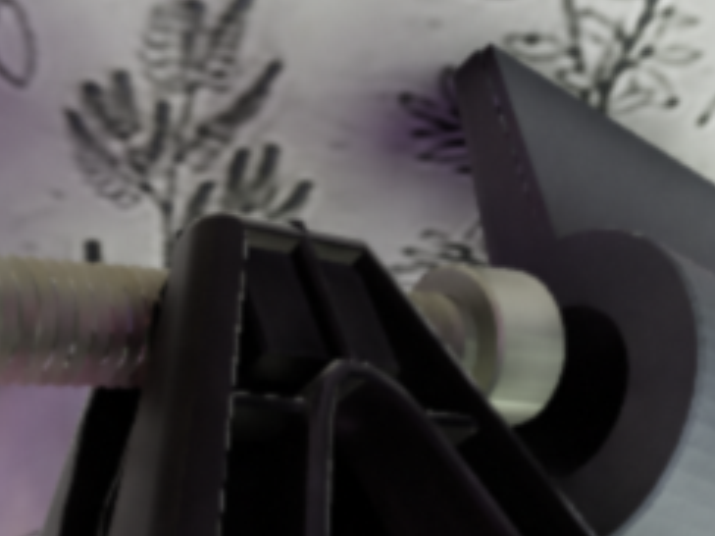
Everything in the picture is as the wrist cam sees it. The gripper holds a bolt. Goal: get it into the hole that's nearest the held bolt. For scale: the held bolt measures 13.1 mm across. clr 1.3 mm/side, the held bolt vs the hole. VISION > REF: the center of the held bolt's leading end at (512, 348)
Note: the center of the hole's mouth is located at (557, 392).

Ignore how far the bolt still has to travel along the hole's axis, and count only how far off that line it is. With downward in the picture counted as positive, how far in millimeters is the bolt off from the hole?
-1.9 mm

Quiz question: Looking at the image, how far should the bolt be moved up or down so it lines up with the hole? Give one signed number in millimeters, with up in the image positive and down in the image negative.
-1.9 mm
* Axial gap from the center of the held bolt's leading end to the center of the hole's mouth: 4.4 mm

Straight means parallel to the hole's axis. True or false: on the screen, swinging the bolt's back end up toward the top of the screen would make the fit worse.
False

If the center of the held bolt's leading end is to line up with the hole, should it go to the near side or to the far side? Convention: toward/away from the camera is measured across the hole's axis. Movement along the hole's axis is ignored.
Near side
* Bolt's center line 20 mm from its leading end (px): (326, 337)
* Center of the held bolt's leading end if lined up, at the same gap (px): (521, 377)
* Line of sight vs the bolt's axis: 44.4 degrees
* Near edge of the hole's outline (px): (618, 419)
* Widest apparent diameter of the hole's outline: 185 px
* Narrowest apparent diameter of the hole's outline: 124 px
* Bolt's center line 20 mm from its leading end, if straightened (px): (328, 266)

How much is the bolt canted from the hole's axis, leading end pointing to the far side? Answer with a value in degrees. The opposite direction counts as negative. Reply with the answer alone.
7.4
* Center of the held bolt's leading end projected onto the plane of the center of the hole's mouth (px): (548, 363)
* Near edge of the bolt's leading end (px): (567, 368)
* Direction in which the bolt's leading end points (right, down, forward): [0.71, 0.05, 0.70]
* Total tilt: 16.1 degrees
